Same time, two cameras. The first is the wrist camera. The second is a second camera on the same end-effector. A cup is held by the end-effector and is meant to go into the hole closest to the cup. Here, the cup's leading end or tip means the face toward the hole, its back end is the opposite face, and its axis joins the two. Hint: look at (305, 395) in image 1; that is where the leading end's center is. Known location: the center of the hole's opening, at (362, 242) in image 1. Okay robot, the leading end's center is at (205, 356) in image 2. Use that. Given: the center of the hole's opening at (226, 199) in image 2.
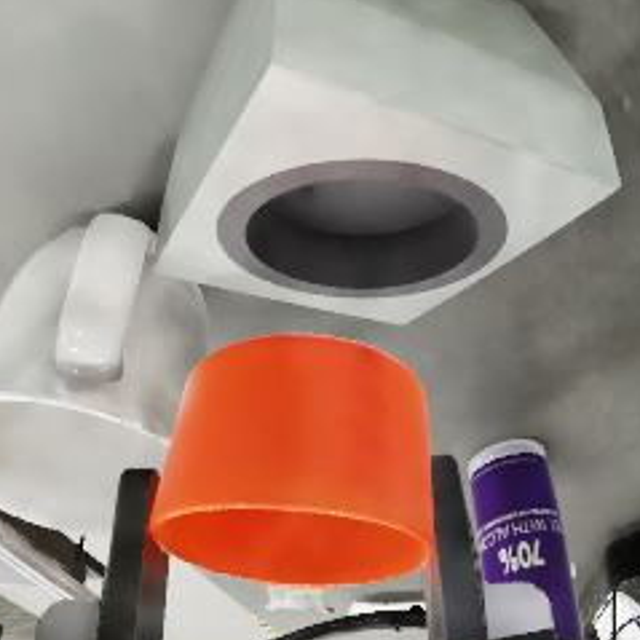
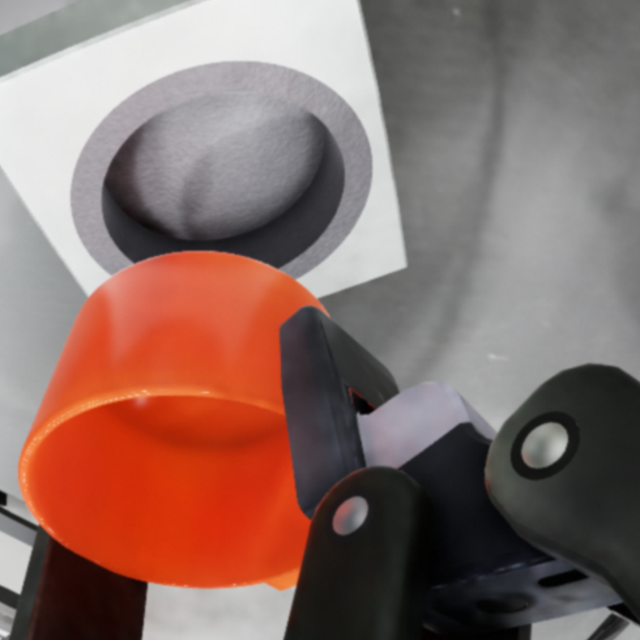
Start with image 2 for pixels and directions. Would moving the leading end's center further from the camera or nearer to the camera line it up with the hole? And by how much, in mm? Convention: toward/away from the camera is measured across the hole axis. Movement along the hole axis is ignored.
4.2 mm nearer
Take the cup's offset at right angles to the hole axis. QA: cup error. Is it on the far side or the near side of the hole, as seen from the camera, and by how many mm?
Far side, 4.2 mm
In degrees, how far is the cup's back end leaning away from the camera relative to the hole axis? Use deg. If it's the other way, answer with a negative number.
-13
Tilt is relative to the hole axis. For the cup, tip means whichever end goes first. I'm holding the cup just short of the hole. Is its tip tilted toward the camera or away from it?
Away from the camera.
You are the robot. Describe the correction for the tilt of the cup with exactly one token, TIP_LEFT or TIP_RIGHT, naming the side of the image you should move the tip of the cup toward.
TIP_LEFT
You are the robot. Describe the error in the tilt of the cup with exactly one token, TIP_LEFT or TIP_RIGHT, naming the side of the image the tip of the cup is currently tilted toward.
TIP_RIGHT
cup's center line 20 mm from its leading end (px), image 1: (298, 481)
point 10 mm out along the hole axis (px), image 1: (361, 280)
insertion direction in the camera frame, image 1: [0.10, -0.86, 0.51]
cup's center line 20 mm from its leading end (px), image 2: (198, 435)
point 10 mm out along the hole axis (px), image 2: (233, 228)
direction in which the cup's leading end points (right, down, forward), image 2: [0.08, -0.51, 0.86]
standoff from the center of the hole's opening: 38.4 mm
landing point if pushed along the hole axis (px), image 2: (181, 223)
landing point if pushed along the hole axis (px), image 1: (314, 235)
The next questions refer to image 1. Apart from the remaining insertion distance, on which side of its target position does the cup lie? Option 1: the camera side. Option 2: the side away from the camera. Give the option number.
1
